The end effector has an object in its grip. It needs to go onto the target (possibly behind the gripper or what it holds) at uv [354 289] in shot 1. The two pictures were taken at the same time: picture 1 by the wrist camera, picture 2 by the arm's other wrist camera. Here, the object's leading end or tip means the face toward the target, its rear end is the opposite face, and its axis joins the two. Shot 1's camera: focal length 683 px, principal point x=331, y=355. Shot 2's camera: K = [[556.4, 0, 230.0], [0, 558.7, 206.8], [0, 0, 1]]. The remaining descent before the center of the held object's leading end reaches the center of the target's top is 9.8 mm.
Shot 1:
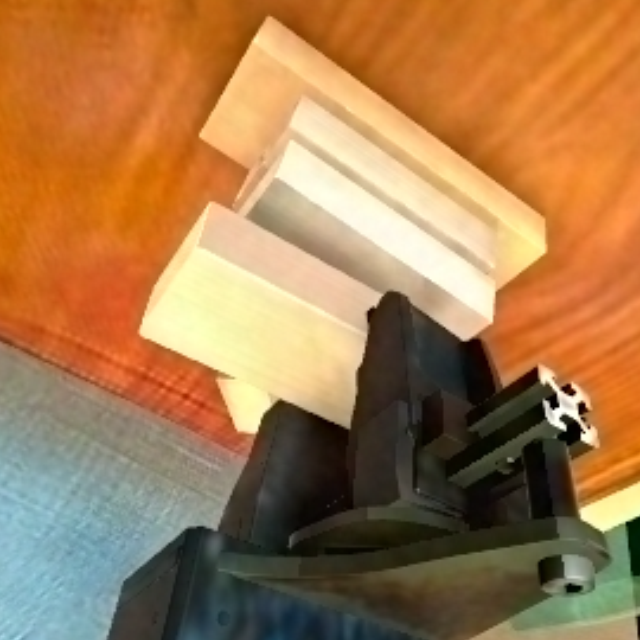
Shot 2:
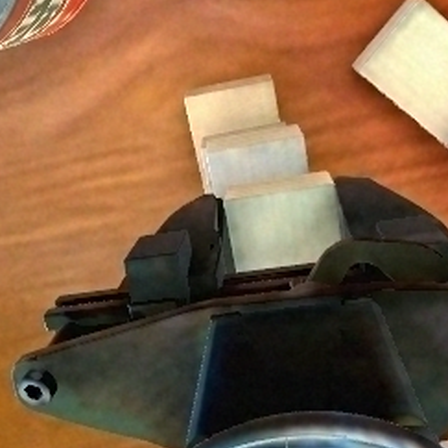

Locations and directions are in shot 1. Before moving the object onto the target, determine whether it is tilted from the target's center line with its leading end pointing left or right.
Left
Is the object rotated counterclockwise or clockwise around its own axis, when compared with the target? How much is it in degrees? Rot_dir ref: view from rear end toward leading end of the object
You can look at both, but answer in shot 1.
0°
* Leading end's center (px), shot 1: x=303, y=309
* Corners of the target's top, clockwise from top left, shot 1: x=275, y=173, x=495, y=322, x=415, y=380, x=213, y=257
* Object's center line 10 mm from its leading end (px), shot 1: x=299, y=341
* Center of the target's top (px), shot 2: x=270, y=237
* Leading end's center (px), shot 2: x=291, y=275
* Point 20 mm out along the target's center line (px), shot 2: x=275, y=267
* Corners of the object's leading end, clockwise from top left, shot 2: x=225, y=185, x=328, y=169, x=352, y=357, x=259, y=368
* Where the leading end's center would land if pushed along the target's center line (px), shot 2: x=288, y=259
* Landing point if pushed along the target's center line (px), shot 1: x=312, y=280
